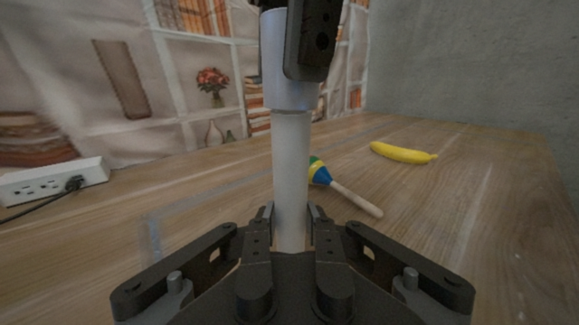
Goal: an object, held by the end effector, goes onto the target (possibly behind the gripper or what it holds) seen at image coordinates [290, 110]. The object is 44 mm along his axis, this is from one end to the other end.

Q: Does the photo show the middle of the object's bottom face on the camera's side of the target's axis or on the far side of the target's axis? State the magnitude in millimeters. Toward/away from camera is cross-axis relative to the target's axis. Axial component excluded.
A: Can't tell exactly from this view: probably between 10.0 mm to the camera's side and 6.0 mm to the far side. I'd look again from closer, or from another side.
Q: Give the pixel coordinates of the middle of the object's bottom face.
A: [290, 106]
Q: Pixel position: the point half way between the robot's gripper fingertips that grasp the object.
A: [288, 68]
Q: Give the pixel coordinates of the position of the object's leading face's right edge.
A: [317, 107]
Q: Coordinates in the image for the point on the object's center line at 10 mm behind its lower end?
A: [291, 89]
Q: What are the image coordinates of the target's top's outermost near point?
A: [291, 114]
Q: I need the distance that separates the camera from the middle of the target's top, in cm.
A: 11.4 cm
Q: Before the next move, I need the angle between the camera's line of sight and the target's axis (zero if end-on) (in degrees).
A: 81°
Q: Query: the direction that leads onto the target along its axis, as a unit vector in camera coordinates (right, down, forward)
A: [0.01, 0.90, 0.44]
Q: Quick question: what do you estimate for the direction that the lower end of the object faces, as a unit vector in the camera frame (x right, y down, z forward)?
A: [-0.02, 0.90, 0.43]
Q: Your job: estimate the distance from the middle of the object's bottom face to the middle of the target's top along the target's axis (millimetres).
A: 2.3 mm
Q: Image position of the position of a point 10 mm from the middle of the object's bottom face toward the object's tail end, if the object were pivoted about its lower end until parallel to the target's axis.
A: [290, 89]
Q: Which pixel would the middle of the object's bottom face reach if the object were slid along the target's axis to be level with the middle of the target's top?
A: [290, 110]
